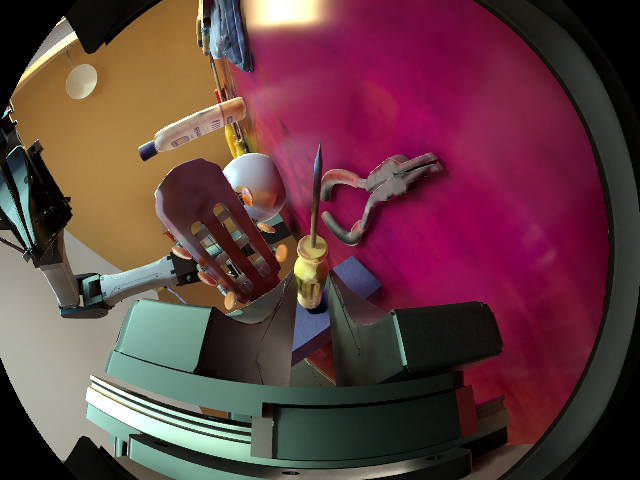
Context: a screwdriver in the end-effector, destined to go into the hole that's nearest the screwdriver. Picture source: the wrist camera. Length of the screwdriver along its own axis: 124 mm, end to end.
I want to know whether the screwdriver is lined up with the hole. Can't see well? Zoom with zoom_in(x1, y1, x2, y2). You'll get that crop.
zoom_in(270, 230, 380, 340)
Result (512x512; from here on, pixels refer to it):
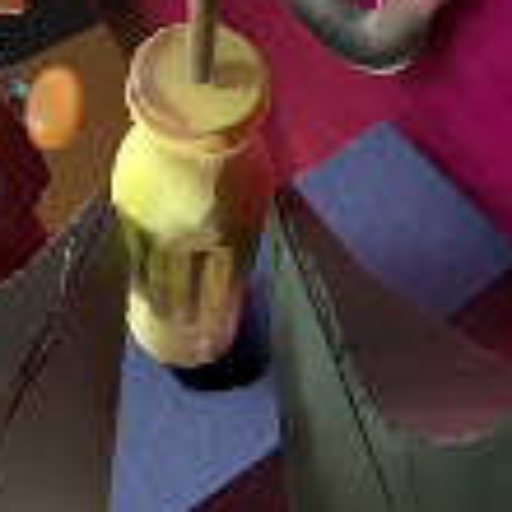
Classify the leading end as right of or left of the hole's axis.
left
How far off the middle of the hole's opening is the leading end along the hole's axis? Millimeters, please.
7 mm
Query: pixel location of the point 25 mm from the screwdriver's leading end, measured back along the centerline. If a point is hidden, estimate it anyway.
(188, 249)
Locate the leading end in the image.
(184, 319)
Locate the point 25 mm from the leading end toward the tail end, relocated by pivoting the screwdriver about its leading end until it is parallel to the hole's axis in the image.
(163, 245)
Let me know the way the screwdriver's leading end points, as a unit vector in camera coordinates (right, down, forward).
[-0.06, 0.61, 0.79]
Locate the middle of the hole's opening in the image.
(217, 336)
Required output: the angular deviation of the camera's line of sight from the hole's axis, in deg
24
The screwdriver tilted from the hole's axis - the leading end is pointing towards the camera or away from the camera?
away
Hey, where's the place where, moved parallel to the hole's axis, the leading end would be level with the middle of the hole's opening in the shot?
(188, 336)
